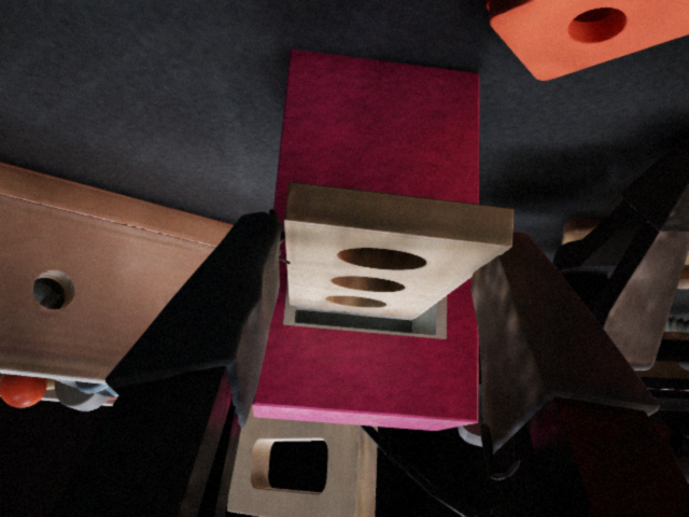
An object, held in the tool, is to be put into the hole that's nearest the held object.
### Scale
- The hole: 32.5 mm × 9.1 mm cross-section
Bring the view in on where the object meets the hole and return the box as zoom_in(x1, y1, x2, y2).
zoom_in(200, 110, 490, 400)
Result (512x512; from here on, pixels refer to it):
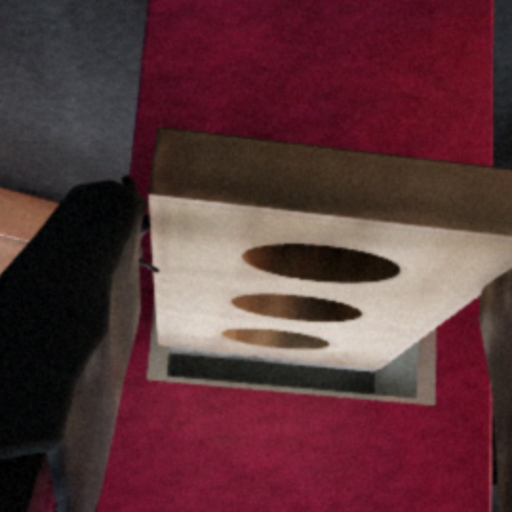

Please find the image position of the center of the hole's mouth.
(294, 353)

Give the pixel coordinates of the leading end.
(270, 337)

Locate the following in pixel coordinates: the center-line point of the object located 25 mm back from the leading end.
(290, 301)

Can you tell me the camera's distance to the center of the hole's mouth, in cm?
15.1 cm

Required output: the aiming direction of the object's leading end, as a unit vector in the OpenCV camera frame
[-0.07, 0.22, 0.97]

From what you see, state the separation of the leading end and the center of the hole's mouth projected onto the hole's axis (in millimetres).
2

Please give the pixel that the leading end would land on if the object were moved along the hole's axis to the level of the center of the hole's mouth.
(268, 341)

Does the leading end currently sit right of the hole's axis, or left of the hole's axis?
left

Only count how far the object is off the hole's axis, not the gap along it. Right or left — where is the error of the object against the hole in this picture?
Left

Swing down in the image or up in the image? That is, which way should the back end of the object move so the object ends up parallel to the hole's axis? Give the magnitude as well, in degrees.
5° up

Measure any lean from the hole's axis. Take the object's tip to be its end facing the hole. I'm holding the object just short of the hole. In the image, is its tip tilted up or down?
Up

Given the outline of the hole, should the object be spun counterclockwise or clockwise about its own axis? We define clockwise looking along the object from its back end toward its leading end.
counterclockwise

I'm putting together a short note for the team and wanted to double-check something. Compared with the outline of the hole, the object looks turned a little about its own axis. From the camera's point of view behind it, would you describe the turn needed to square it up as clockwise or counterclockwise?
Counterclockwise

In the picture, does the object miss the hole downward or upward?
It misses upward in the picture.

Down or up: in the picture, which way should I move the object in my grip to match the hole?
down

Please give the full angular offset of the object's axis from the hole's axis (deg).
5
